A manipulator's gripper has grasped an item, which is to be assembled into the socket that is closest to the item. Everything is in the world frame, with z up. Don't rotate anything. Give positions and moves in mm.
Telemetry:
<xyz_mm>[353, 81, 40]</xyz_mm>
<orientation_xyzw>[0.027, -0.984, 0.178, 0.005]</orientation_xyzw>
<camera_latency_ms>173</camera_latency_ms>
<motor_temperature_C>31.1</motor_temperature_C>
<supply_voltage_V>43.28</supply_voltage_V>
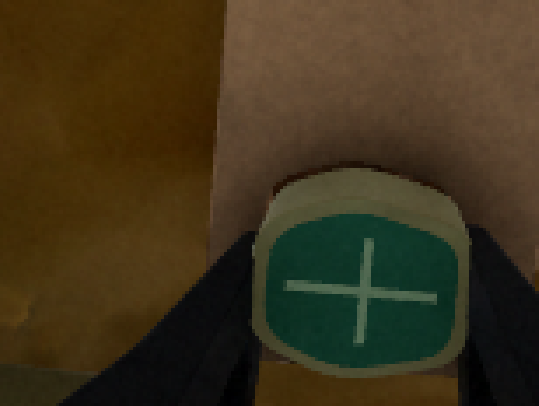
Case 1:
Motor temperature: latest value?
31.1 C

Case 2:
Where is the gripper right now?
[353, 81, 40]
